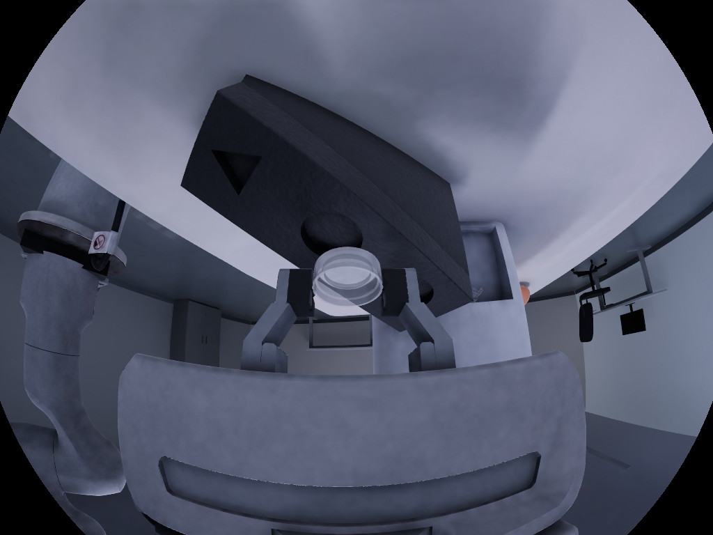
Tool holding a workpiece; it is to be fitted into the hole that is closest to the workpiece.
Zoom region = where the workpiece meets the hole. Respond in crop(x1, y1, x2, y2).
crop(260, 150, 430, 320)
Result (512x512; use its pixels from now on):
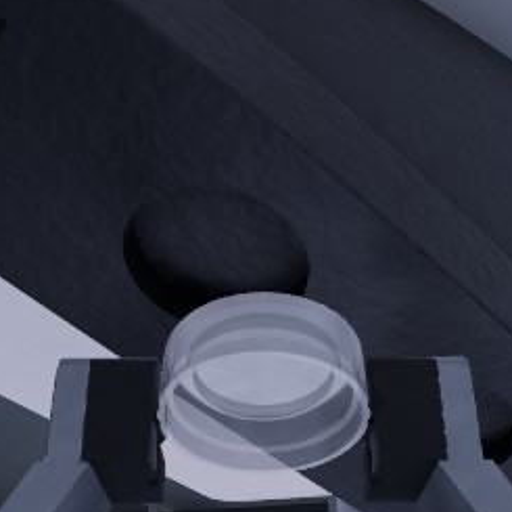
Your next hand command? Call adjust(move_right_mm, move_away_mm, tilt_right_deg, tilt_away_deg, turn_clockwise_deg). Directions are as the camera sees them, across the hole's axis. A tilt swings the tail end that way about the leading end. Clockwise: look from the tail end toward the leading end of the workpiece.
adjust(-12.1, -2.3, -10, -1, 0)
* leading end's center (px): (263, 357)
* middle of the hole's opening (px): (214, 262)
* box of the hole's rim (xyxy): [122, 183, 308, 330]
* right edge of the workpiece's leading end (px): (357, 370)
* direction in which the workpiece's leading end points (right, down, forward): [-0.02, -0.77, 0.63]
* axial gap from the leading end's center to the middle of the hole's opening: 16 mm
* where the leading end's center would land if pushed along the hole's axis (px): (278, 291)
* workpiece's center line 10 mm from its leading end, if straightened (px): (252, 406)
